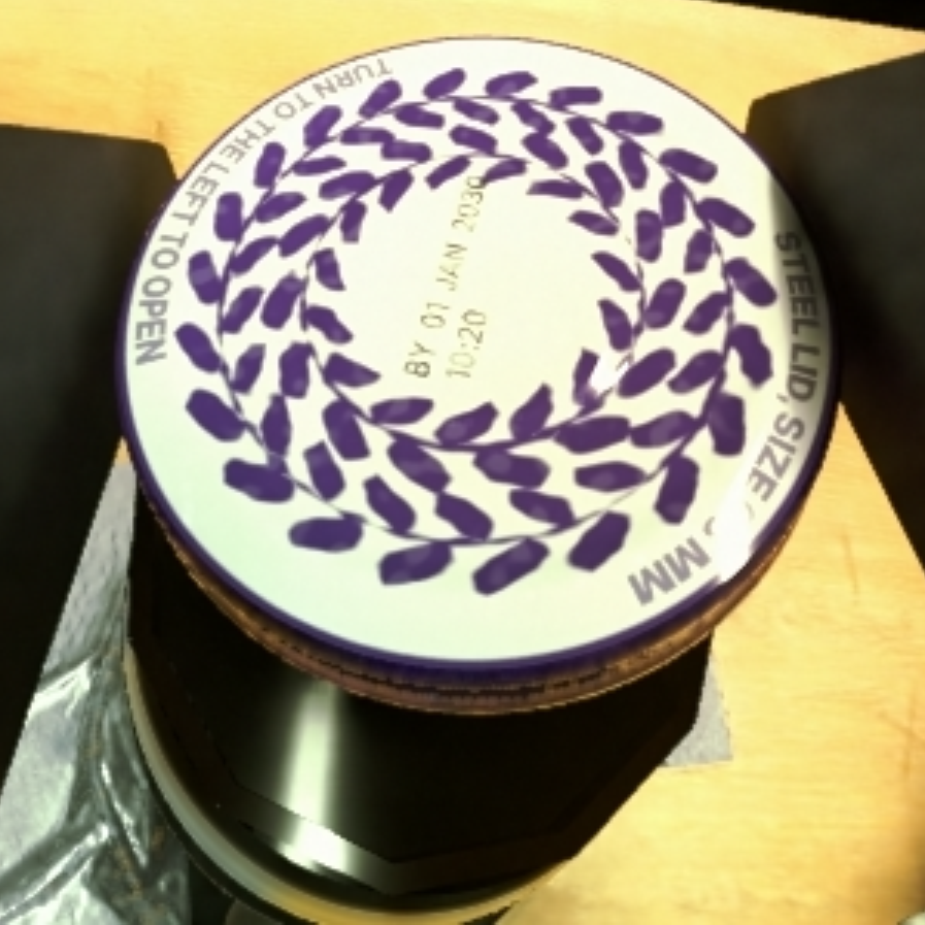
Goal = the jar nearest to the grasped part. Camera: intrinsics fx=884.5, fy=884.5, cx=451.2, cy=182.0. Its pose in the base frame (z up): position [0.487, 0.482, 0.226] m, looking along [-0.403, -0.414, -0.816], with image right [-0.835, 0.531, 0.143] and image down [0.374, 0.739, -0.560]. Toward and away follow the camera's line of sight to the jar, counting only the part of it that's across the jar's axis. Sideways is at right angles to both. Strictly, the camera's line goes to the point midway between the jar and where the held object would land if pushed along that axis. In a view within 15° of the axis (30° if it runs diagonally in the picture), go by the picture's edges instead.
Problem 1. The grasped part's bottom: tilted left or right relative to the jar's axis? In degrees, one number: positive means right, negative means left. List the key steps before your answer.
Bottom at (473, 325)
10 mm back along its center line: (469, 272)
If it were straight, that would be at (491, 278)
The difference has a component of 22.8 px left
At about 11.08 px/mm, that's 22.8 / 11.08 = 2.1 mm
Its upper end leans asin(2.1 / 10) = 12° that way, so its bottom points right
Answer: 12
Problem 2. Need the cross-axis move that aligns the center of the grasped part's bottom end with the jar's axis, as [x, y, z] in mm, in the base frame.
[9.6, 11.6, 0.0]
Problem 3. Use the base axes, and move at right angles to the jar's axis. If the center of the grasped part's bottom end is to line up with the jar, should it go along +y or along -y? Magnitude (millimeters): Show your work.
Move right ≈ 4.0 mm, along [-0.57, 0.82, 0.00]
Move farther from the camera ≈ -14.5 mm, along [-0.82, -0.57, 0.00]
y: 4.0 × 0.82 + -14.5 × -0.57 = 11.5 mm
Answer: +y, 11.5 mm
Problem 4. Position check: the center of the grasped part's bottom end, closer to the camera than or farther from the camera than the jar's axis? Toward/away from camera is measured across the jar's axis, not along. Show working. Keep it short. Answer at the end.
Bottom at (473, 325), jar at (437, 512)
Gap along the axis ≈ 12.4 mm
Pushed straight on, it lands at (455, 373)
Its miss has a component of 133.5 px farther from the camera
Scale that way ≈ 9.19 px/mm
Offset = 133.5 / 9.19 = 14.5 mm
Answer: Farther
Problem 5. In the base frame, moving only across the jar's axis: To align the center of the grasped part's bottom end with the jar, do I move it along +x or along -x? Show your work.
Move right ≈ 4.0 mm, along [-0.57, 0.82, 0.00]
Move farther from the camera ≈ -14.5 mm, along [-0.82, -0.57, 0.00]
x: 4.0 × -0.57 + -14.5 × -0.82 = 9.6 mm
Answer: +x
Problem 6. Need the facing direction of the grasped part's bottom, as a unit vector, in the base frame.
[-0.14, 0.16, -0.98]
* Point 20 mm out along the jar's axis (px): (468, 450)
